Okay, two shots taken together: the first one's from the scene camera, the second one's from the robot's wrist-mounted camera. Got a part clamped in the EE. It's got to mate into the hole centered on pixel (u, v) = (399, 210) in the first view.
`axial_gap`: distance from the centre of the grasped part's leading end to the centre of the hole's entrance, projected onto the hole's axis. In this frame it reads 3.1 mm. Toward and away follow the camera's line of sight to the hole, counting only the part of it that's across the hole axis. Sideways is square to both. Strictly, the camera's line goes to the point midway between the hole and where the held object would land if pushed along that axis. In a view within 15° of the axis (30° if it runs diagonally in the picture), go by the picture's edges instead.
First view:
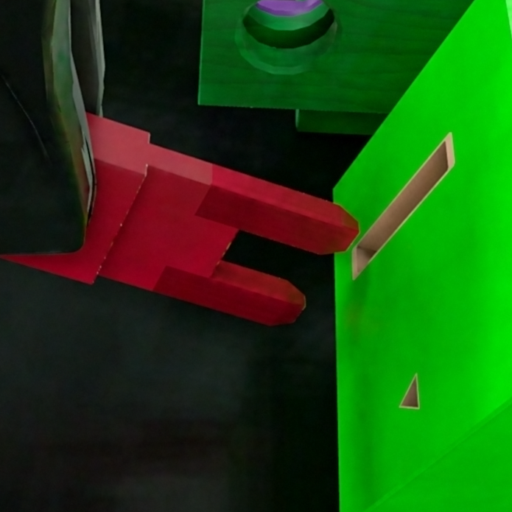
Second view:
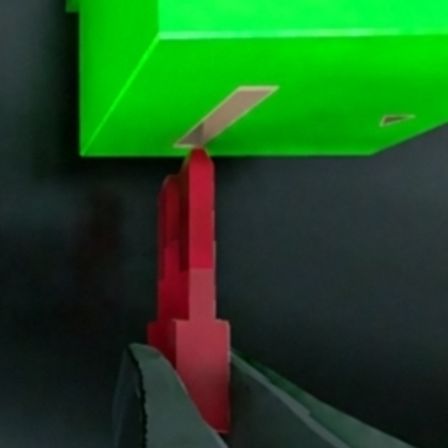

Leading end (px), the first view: [325, 274]
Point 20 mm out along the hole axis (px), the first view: [277, 174]
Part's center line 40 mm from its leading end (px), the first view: [96, 204]
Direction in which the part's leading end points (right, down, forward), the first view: [0.94, 0.27, 0.18]
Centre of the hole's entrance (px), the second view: [218, 121]
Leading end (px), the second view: [182, 165]
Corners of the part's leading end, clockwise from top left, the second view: [190, 146], [208, 146], [176, 180], [161, 180]
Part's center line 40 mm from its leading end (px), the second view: [183, 339]
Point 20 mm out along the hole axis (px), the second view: [220, 222]
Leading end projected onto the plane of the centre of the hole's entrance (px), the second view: [182, 152]
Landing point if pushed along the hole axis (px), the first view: [342, 279]
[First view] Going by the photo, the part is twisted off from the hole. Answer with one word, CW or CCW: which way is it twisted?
CCW
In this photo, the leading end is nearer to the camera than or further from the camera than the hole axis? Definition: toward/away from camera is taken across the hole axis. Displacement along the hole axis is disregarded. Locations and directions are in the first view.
Further
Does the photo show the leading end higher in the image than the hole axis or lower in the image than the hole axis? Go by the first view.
Lower
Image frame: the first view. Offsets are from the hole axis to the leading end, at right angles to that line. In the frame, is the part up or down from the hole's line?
It's down from the line in the frame.
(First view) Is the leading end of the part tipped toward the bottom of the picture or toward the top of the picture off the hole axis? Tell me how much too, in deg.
Down, 1°
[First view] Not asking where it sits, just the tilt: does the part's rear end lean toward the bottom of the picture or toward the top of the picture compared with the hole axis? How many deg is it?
Up, 1°
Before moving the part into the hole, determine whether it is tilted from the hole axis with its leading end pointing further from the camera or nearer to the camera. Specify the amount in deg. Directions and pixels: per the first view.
0°
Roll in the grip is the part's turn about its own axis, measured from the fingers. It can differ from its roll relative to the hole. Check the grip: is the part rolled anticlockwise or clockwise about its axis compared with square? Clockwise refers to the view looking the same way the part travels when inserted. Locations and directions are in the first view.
Anticlockwise
